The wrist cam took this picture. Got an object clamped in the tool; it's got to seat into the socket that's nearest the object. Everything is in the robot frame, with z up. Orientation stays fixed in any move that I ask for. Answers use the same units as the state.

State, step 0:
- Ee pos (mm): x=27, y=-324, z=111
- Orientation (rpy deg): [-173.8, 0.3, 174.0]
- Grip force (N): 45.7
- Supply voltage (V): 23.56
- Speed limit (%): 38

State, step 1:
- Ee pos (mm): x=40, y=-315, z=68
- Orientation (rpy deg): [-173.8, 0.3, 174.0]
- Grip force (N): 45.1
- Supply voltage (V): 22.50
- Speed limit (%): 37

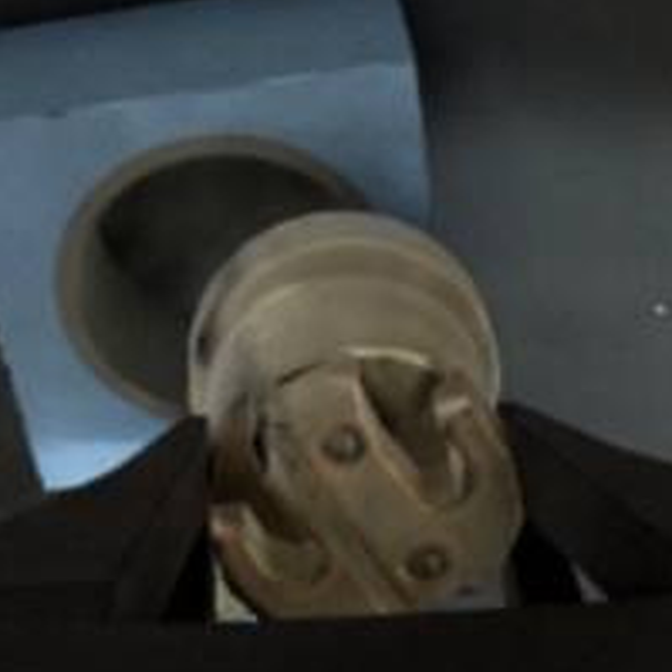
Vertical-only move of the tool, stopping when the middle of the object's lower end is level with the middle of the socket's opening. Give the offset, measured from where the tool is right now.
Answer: x=0, y=0, z=-10

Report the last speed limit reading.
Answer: 37%
